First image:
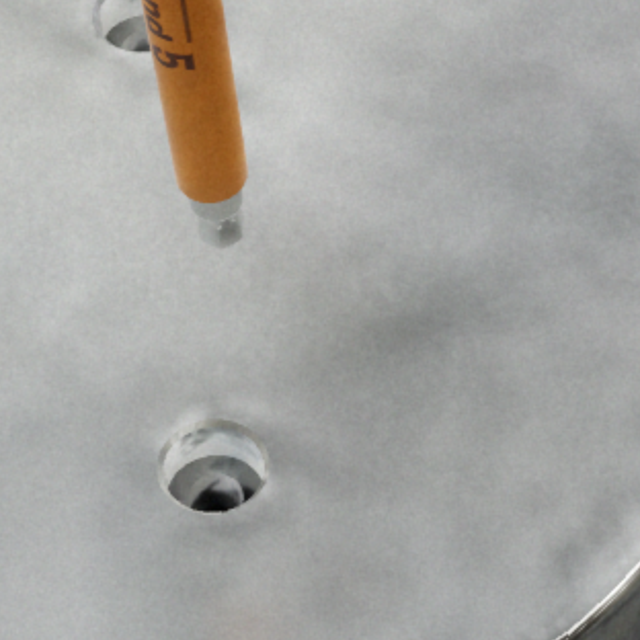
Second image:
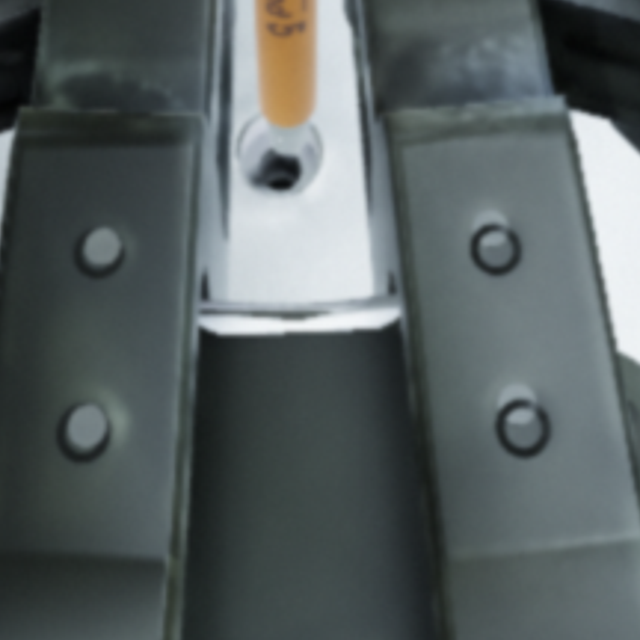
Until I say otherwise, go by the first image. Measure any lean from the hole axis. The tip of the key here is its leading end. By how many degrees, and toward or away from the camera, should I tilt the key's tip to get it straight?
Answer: 4 degrees, toward the camera.

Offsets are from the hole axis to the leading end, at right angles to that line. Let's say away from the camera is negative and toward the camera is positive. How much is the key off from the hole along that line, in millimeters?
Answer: -9.4 mm

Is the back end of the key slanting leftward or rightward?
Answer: It slants leftward.

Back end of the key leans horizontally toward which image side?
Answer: Left

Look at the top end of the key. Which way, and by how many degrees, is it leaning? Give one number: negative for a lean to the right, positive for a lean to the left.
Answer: +3°

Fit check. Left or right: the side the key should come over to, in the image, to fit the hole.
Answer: Left
